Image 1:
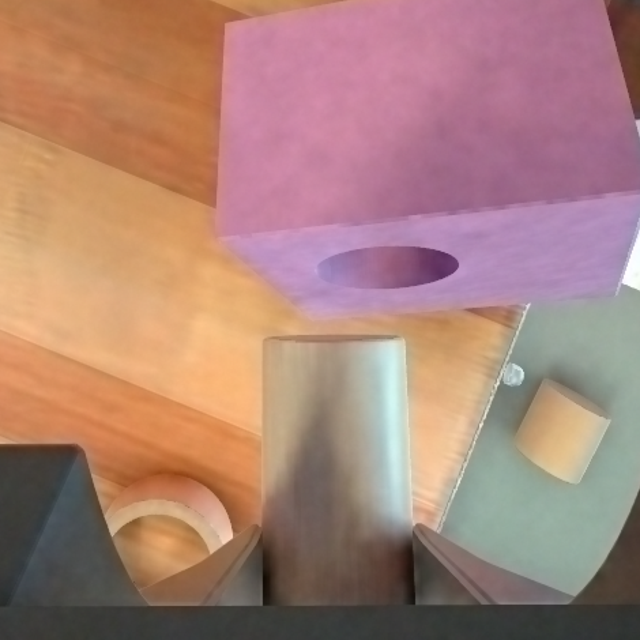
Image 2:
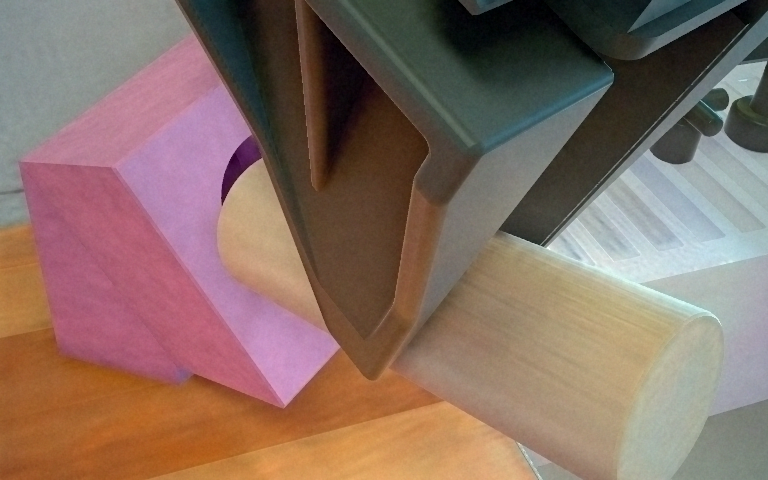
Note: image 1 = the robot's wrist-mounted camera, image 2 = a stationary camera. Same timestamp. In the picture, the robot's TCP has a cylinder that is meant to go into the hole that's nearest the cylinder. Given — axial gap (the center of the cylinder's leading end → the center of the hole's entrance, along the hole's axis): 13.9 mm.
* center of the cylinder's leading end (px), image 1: (333, 336)
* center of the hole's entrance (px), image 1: (386, 269)
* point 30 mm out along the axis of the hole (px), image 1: (397, 421)
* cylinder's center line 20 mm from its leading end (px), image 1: (335, 442)
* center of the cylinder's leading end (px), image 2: (274, 220)
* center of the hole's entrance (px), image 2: (281, 195)
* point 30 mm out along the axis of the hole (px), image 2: (369, 203)
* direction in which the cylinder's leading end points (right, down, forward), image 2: [-0.70, -0.31, 0.65]
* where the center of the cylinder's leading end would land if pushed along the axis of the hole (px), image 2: (237, 215)
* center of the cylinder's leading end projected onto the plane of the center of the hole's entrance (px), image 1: (331, 269)
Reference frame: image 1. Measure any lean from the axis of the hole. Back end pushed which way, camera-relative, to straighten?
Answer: Toward the camera.
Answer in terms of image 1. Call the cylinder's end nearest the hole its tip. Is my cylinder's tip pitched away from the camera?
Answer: No.
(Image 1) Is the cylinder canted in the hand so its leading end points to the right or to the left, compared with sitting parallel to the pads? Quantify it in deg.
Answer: 0°
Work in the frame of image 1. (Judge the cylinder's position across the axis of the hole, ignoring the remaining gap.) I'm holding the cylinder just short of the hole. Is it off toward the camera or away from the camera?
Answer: It's off toward the camera.
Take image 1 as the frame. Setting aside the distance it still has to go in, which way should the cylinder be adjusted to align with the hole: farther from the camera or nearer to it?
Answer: Farther
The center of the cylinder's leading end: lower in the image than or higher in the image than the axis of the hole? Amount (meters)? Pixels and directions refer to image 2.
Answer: lower, 0.005 m
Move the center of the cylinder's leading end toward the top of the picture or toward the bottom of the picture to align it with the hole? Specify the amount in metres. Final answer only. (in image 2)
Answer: up, 0.005 m
